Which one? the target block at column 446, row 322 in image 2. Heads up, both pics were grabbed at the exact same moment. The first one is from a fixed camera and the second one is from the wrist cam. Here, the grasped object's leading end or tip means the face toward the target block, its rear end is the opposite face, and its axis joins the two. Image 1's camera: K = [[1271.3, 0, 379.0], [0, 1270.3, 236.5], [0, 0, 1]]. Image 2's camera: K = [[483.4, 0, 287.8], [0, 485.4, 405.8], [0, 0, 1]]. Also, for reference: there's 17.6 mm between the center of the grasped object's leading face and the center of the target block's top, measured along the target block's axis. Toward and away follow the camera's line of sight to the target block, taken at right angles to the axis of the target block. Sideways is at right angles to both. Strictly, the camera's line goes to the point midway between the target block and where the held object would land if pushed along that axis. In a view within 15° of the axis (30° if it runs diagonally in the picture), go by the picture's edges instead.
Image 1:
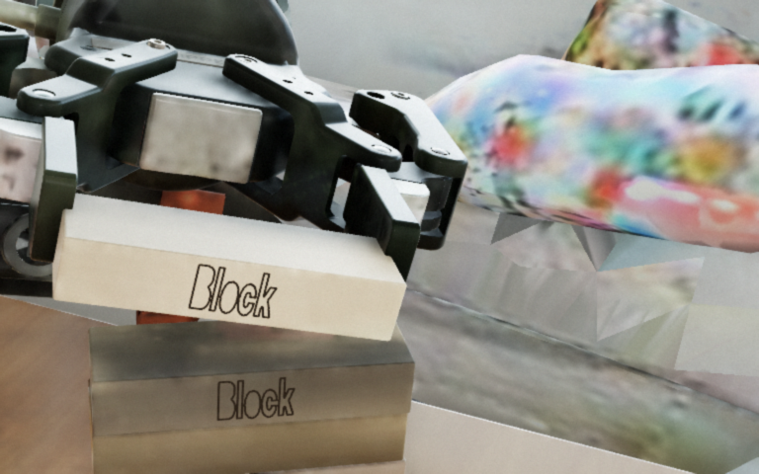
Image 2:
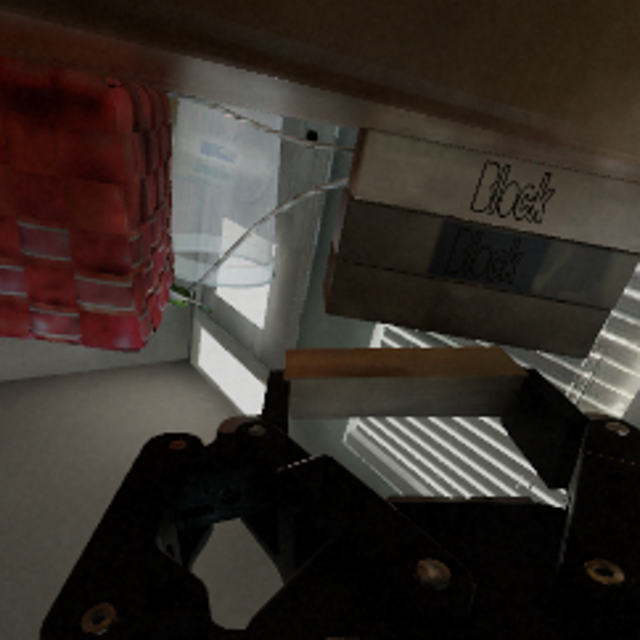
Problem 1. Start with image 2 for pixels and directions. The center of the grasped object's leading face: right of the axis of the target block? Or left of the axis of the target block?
left

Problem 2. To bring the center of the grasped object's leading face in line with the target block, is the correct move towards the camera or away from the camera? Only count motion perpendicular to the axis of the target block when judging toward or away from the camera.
towards

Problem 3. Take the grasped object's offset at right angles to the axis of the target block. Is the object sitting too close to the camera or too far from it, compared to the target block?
Too far

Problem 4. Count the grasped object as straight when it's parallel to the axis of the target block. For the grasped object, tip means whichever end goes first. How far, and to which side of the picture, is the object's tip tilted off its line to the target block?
11° to the left

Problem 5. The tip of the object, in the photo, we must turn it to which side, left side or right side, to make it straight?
right

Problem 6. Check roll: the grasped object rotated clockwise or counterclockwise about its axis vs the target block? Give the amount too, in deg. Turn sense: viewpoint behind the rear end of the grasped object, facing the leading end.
0 degrees
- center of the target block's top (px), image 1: [251, 344]
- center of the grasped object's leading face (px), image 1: [221, 296]
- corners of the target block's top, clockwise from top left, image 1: [86, 325], [392, 309], [417, 363], [90, 383]
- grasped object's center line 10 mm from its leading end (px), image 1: [231, 256]
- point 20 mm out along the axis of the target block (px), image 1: [254, 270]
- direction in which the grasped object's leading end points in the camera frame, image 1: [-0.26, 0.89, 0.37]
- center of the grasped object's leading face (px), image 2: [398, 360]
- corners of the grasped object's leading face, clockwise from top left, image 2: [285, 348], [500, 345], [530, 374], [283, 378]
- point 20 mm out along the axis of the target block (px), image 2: [425, 381]
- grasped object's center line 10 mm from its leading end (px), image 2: [396, 388]
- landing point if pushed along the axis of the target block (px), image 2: [414, 309]
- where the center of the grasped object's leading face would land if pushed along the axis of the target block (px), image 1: [220, 362]

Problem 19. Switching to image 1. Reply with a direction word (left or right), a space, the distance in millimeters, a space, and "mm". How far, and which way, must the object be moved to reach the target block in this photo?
right 7.1 mm

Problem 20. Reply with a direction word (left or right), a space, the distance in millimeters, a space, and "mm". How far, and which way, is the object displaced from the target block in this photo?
left 7.1 mm
